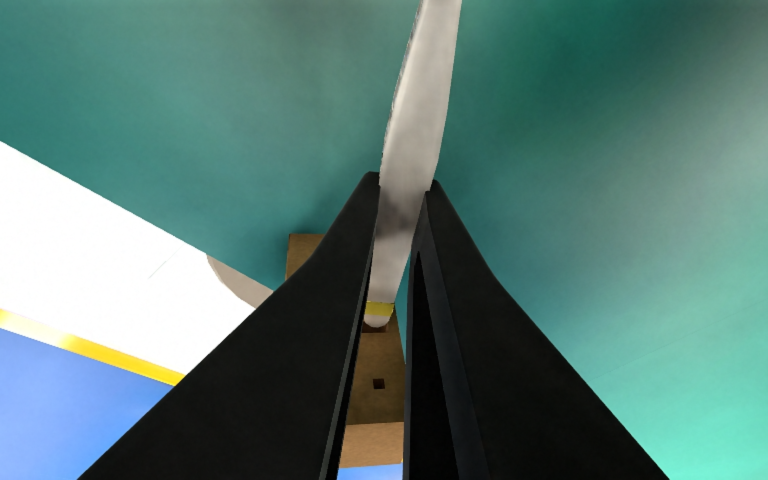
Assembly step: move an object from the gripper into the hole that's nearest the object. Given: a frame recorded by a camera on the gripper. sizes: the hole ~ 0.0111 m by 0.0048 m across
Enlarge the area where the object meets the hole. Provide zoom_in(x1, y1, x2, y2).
zoom_in(330, 220, 470, 360)
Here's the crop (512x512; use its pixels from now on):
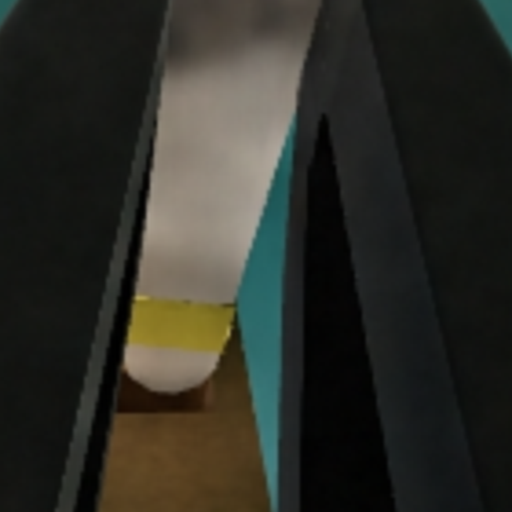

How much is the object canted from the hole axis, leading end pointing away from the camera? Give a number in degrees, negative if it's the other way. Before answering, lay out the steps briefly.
If it were straight, the object would be seen about 38° from end-on
It's seen about 23° from end-on
Its back end leans 38 - 23 = 15° closer to the camera, so its leading end points farther from the camera
Final answer: 15

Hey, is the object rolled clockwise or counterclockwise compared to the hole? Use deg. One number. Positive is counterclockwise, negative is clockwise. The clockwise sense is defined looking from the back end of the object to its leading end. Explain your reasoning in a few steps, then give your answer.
Across its leading end, its midline runs from [135, 378] to [195, 384]
Matched to the hole, that would run from [135, 383] to [195, 380]
So it's rolled about 9° clockwise
Final answer: -9

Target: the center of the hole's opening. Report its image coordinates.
[154, 391]

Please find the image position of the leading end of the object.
[165, 381]

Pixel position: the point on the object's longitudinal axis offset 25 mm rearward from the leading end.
[187, 254]

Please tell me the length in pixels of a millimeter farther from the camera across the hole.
8.8

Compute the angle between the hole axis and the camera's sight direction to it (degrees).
38

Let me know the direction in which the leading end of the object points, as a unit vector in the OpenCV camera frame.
[-0.09, 0.56, 0.82]

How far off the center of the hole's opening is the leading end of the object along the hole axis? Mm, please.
1.5 mm

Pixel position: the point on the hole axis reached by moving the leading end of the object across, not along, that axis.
[156, 381]

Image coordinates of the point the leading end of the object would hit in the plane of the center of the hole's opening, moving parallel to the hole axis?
[163, 391]
